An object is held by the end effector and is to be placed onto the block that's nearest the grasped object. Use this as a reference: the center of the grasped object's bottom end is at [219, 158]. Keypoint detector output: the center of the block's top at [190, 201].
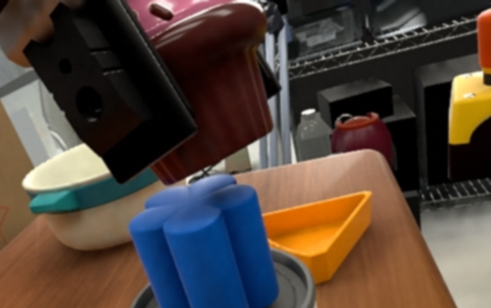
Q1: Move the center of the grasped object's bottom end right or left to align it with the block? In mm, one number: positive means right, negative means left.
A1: -11
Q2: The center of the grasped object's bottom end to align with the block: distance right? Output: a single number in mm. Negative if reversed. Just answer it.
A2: -11
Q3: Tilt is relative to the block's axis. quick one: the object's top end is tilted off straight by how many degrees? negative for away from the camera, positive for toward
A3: -16°
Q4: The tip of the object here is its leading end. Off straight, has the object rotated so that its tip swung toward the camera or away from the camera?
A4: Toward the camera
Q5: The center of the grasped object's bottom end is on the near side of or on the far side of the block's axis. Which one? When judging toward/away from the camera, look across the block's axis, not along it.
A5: Near side
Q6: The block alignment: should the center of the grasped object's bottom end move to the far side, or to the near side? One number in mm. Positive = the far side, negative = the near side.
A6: 4
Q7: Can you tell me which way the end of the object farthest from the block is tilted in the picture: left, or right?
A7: Left
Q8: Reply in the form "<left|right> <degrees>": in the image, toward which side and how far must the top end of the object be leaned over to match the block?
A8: right 11
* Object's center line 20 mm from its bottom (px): [184, 90]
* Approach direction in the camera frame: [0.28, 0.85, 0.44]
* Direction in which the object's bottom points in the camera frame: [0.47, 0.87, 0.17]
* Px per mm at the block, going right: 3.4
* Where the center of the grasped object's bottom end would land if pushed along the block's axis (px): [229, 194]
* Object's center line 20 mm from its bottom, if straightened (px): [199, 84]
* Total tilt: 19°
